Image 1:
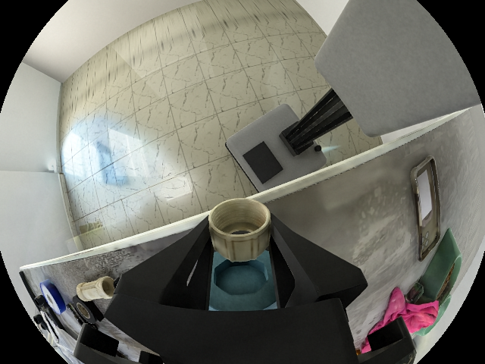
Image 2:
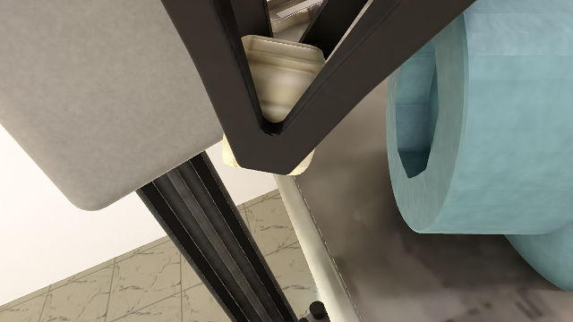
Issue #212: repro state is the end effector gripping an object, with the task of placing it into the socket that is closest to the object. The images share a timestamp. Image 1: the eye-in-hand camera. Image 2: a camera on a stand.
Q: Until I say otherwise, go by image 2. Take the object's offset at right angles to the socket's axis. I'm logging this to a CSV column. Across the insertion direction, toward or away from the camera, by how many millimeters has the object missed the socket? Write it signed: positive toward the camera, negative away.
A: -4.1

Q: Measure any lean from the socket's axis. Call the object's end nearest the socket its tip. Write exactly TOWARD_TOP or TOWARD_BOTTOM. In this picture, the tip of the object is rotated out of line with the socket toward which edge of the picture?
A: TOWARD_BOTTOM

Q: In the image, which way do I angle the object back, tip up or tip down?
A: Tip up

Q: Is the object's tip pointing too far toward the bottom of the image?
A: Yes

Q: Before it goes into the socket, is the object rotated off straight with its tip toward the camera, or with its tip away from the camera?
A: It's rotated with its tip away from the camera.

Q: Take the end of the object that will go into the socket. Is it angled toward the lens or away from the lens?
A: Away from the lens

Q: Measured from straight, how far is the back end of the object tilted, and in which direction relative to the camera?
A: 6°, toward the camera

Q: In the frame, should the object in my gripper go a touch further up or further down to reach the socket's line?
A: up

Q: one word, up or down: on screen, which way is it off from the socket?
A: down
